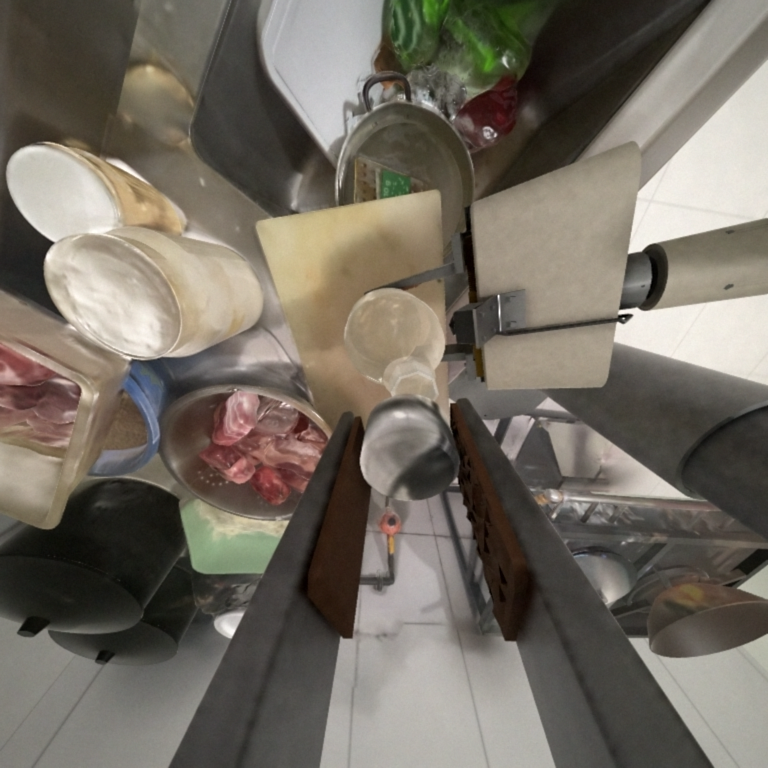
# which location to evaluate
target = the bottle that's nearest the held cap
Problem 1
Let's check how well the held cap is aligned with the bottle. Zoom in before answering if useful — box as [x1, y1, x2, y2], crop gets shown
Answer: [310, 310, 520, 520]
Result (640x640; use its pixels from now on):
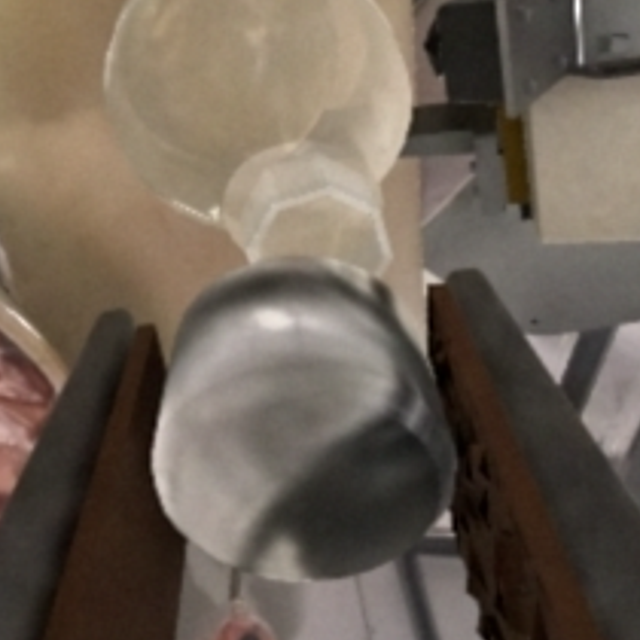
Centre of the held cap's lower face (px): (296, 360)
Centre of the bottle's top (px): (320, 255)
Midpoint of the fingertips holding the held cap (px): (298, 389)
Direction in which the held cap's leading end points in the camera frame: [0.05, -0.49, 0.87]
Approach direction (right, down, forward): [-0.03, -0.42, 0.91]
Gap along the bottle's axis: 34.9 mm
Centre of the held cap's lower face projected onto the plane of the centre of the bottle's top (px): (271, 234)
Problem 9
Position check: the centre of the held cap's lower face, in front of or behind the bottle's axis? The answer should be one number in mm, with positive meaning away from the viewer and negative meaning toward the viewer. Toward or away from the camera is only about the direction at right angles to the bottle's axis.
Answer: -6.0
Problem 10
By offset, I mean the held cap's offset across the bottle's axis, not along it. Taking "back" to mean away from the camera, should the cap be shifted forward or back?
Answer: back
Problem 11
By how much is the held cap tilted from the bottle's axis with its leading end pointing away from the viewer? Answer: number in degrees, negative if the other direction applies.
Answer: -3.1
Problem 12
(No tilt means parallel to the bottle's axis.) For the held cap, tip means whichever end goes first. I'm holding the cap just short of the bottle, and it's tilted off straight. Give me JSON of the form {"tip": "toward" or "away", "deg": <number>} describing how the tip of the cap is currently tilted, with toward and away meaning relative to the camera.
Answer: {"tip": "toward", "deg": 3.1}
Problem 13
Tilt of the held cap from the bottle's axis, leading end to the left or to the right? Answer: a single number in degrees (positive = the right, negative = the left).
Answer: 5.7
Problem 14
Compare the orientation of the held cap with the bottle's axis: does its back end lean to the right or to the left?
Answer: Left
